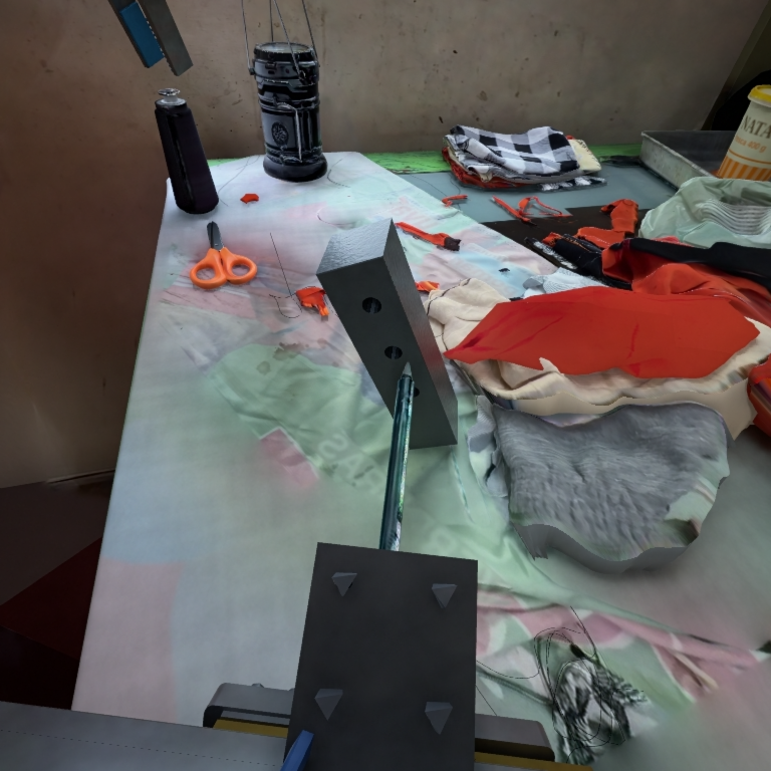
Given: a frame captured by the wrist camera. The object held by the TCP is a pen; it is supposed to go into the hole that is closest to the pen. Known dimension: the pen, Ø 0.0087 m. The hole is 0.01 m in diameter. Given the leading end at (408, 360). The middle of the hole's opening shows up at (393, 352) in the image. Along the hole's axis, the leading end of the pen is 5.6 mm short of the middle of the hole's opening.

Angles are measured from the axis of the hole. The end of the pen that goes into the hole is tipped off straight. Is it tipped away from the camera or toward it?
toward
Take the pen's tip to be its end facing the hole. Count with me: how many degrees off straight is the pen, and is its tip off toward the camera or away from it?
8.0 degrees, toward the camera.
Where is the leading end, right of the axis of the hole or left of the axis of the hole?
right
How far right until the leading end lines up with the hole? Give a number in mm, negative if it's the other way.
-9
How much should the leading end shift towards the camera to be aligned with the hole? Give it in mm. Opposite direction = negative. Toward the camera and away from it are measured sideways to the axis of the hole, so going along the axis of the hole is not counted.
-1
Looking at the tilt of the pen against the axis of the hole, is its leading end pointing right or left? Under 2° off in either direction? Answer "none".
none
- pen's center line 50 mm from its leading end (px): (399, 441)
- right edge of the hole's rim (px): (402, 353)
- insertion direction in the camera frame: [0.12, -0.72, 0.68]
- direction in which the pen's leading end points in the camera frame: [0.11, -0.81, 0.57]
